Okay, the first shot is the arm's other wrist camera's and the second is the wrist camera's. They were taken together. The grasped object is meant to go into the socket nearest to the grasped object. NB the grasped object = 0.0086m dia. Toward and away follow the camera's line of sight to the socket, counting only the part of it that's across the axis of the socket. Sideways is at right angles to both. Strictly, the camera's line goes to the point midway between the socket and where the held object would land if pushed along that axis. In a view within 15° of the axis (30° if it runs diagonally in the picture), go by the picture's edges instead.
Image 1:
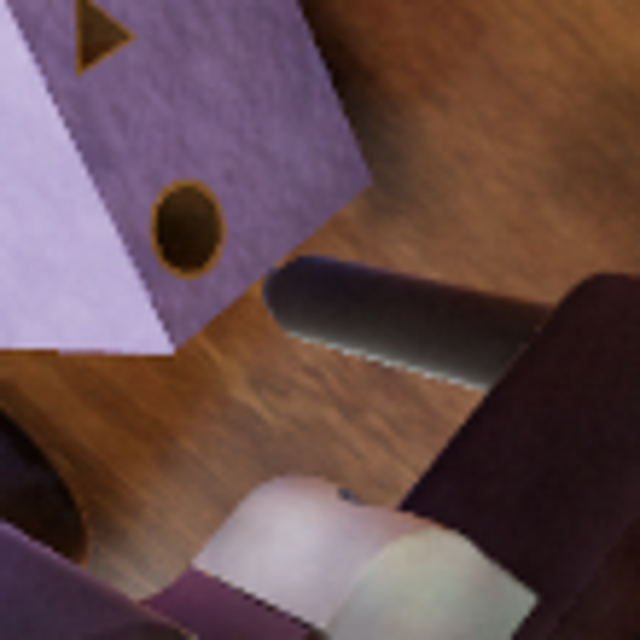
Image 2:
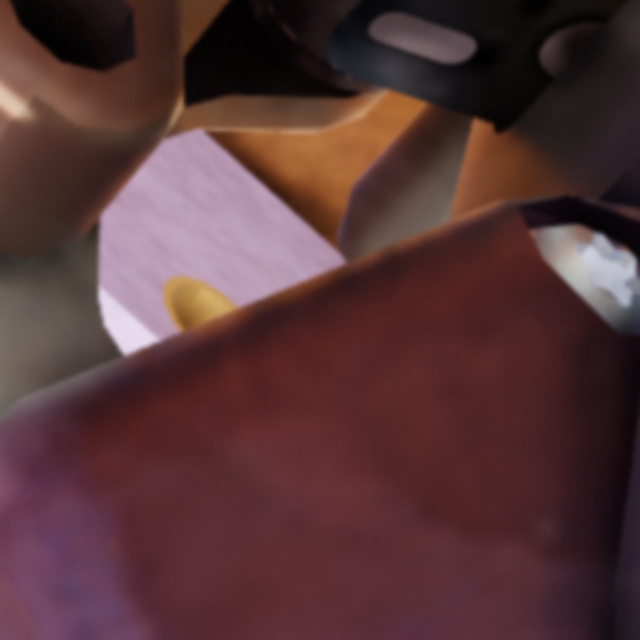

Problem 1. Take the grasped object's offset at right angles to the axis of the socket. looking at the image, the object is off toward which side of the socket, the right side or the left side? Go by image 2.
the right side

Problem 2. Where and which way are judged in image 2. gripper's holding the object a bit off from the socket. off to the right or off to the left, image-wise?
to the right

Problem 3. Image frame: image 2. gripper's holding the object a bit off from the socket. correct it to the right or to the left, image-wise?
to the left

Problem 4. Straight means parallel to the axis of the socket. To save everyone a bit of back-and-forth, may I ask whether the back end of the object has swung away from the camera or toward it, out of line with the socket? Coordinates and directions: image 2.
Toward

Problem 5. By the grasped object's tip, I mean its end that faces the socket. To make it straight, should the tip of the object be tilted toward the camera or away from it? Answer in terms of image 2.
The tip should be tilted 15° toward the camera.

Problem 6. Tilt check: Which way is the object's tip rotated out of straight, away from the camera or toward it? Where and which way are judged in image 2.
The tip is rotated 15° away from the camera.

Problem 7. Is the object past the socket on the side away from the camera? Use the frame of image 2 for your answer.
No
